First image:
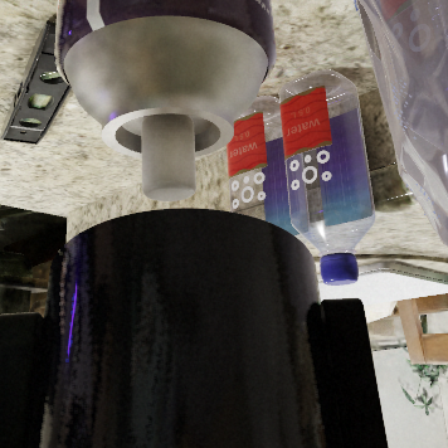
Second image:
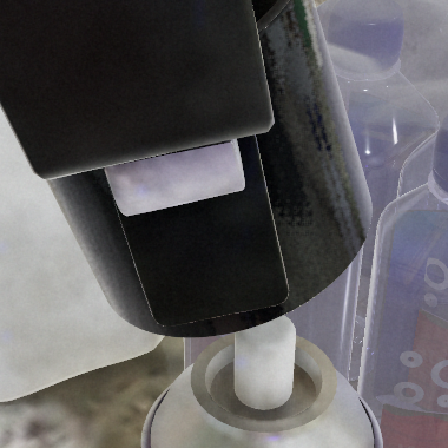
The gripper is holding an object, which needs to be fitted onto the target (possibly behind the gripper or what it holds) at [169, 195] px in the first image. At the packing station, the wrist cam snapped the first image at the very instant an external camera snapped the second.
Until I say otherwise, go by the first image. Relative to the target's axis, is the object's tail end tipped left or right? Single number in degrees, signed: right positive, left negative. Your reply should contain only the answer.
-1
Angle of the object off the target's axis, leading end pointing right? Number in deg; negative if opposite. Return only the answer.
1
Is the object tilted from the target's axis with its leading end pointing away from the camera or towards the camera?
away
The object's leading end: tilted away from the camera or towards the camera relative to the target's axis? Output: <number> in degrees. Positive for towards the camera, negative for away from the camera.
-18
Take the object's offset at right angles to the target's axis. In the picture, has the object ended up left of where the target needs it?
No
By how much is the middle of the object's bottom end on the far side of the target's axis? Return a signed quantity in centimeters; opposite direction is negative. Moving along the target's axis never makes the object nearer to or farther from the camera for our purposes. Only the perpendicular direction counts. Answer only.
-0.6
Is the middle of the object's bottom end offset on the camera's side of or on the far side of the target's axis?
camera's side
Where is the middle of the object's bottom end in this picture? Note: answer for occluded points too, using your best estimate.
(183, 281)
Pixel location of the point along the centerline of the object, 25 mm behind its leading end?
(185, 412)
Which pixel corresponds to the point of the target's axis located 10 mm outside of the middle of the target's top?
(170, 239)
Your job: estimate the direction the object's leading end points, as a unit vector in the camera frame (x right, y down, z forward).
[-0.02, -0.78, 0.63]
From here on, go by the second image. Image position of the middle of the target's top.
(265, 326)
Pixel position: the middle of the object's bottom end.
(232, 236)
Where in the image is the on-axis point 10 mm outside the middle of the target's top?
(266, 287)
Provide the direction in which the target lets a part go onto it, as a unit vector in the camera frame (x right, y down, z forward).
[0.02, 0.76, 0.65]
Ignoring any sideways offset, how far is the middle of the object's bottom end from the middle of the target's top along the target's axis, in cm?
2.0 cm
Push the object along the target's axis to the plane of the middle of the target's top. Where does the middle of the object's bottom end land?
(232, 318)
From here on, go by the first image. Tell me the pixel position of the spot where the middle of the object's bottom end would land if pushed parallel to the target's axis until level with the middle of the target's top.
(180, 185)
